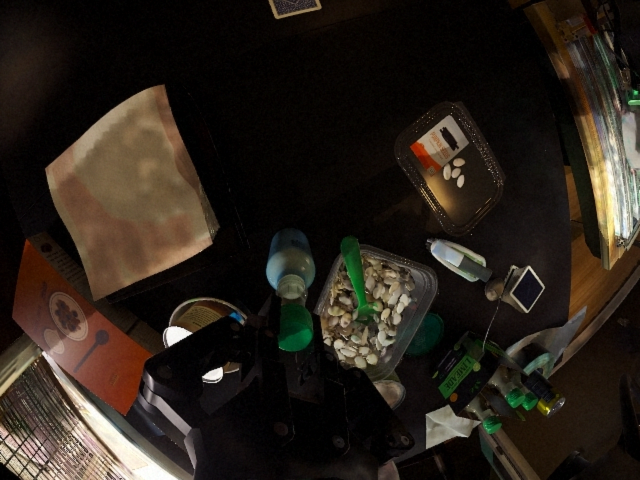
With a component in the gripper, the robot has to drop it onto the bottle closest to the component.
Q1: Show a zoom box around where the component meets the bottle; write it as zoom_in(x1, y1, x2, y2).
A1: zoom_in(240, 260, 340, 360)
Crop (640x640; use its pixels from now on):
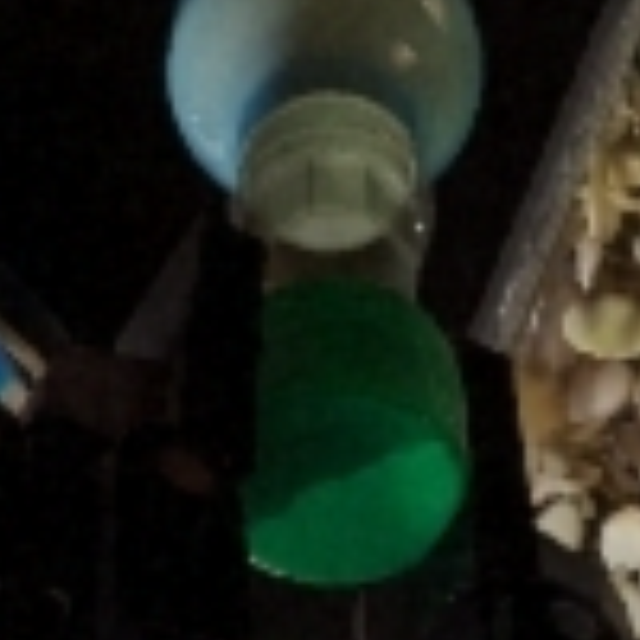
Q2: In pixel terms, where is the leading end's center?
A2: x=332, y=379
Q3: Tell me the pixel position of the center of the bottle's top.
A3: x=334, y=281
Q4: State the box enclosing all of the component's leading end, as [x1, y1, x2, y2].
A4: [209, 276, 454, 474]
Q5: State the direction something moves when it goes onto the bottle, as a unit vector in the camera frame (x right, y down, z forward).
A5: [-0.11, -0.26, 0.96]
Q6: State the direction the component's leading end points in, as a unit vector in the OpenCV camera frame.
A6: [-0.11, -0.33, 0.94]
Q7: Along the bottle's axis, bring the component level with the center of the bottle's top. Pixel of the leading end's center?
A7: x=326, y=250
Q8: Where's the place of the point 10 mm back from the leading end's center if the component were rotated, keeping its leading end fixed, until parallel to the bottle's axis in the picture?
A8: x=334, y=431
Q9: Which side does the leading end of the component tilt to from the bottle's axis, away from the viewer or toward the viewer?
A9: Toward
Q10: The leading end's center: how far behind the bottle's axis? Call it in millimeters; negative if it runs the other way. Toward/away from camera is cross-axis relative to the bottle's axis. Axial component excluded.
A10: -4
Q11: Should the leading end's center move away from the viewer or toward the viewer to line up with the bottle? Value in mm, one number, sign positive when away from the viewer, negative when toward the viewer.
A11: 4
